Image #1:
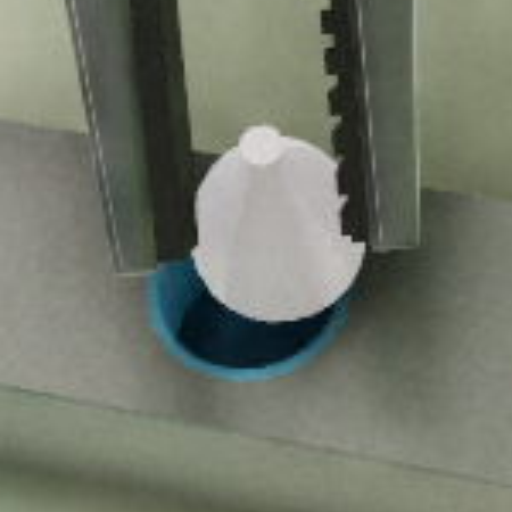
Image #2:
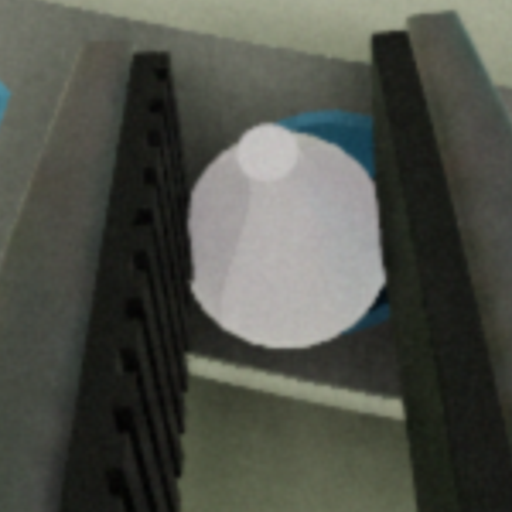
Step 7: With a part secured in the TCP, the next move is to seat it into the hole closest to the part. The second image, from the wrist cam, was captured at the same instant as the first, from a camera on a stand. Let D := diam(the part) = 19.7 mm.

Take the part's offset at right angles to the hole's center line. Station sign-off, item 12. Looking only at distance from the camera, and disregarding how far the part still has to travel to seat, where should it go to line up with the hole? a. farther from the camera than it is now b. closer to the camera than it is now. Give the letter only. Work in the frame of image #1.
b
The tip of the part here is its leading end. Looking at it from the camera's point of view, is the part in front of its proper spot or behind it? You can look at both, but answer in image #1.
behind
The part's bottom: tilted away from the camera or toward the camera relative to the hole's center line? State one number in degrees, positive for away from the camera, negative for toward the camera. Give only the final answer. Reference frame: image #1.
4.4
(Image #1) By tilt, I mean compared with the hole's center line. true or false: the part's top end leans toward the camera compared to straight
true
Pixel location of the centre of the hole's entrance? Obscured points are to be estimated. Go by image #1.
(247, 286)
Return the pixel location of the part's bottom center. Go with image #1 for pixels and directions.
(279, 243)
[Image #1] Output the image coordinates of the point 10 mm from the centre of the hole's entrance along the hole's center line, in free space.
(238, 246)
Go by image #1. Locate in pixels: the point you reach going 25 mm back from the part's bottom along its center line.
(261, 150)
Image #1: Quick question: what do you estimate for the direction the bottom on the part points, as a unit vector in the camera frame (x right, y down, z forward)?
[0.19, 0.33, 0.92]
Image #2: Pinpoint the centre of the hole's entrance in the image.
(327, 219)
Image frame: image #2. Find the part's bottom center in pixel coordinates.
(288, 252)
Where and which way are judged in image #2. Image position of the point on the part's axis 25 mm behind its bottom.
(269, 156)
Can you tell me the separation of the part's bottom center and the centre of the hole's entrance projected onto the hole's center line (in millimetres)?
3 mm
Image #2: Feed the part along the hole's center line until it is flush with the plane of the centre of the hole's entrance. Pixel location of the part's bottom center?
(289, 258)
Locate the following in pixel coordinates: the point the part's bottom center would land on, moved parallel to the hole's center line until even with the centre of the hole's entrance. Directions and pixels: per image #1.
(281, 254)
